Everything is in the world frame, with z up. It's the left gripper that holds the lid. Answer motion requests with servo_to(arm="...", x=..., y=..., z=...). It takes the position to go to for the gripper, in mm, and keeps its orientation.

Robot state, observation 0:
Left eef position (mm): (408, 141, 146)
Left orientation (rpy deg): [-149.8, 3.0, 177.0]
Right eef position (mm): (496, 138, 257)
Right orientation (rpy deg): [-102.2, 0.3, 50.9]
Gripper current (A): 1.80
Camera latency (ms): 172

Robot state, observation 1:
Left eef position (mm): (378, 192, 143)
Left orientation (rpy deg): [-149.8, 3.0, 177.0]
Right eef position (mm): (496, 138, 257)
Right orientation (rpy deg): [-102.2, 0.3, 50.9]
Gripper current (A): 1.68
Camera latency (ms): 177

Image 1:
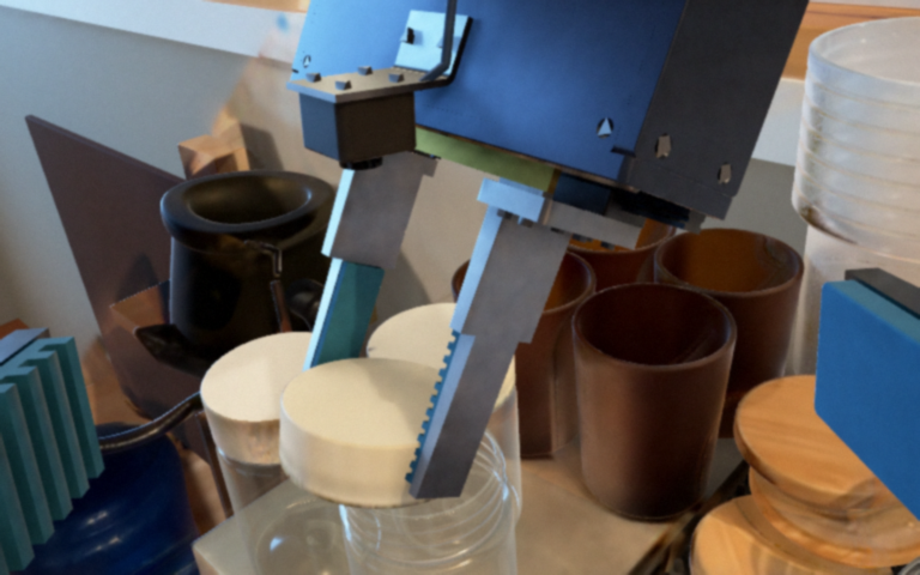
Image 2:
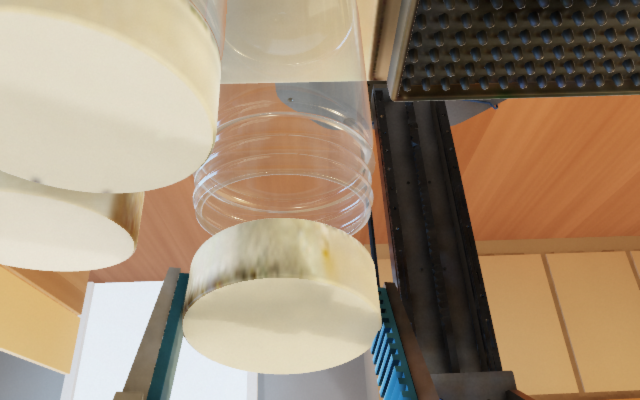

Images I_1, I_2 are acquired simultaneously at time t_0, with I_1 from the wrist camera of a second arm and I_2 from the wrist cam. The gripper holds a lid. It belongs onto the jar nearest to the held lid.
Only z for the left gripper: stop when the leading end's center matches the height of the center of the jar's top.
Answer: servo_to(arm="left", x=378, y=192, z=129)
